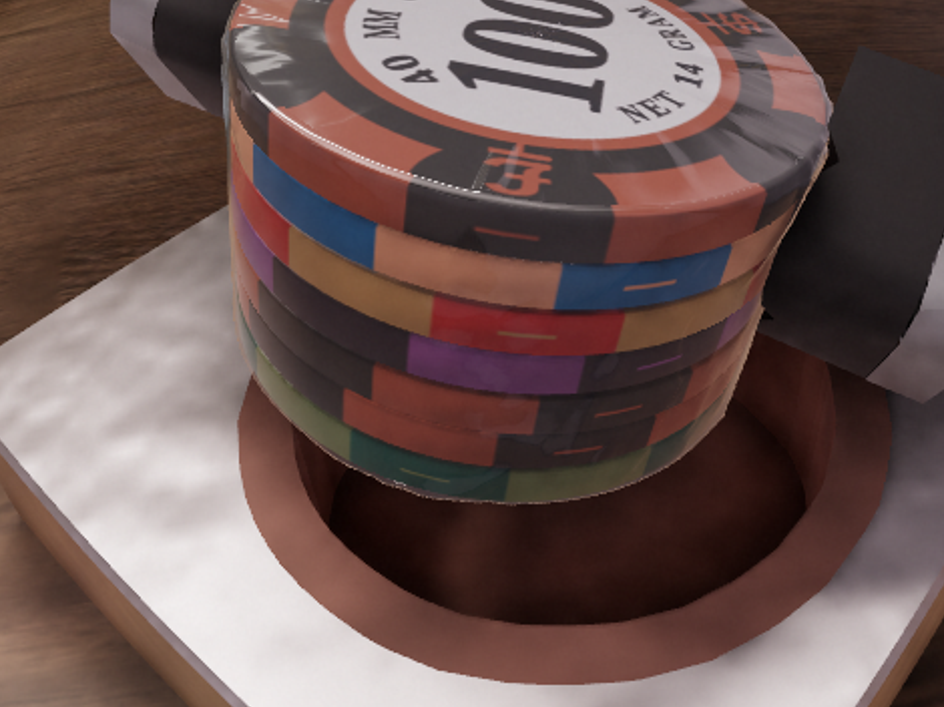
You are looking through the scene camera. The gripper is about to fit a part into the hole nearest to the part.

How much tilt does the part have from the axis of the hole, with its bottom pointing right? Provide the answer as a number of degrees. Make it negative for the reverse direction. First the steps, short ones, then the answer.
Bottom at [490, 309]
20 mm back along its center line: [526, 93]
If it were straight, that would be at [470, 86]
The difference has a component of 55.8 px right
At about 14.49 px/mm, that's 55.8 / 14.49 = 3.9 mm
Its top leans asin(3.9 / 20) = 11° that way, so its bottom points left
Final answer: -11
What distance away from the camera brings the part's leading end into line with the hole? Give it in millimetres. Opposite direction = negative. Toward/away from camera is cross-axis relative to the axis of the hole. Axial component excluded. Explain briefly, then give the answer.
Bottom at [490, 309], hole at [563, 392]
Gap along the axis ≈ 4.6 mm
Pushed straight in, it lands at [494, 351]
Its miss has a component of 45.3 px farther from the camera
Scale that way ≈ 8.37 px/mm
Offset = 45.3 / 8.37 = 5.4 mm
Final answer: -5.4
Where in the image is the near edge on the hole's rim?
[589, 626]
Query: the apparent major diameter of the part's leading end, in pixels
504
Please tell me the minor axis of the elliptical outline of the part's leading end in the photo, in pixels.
346
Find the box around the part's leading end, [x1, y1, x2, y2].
[234, 165, 735, 515]
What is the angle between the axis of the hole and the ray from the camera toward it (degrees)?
46
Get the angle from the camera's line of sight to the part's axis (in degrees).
49
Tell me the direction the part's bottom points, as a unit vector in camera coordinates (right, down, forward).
[-0.18, 0.74, 0.64]
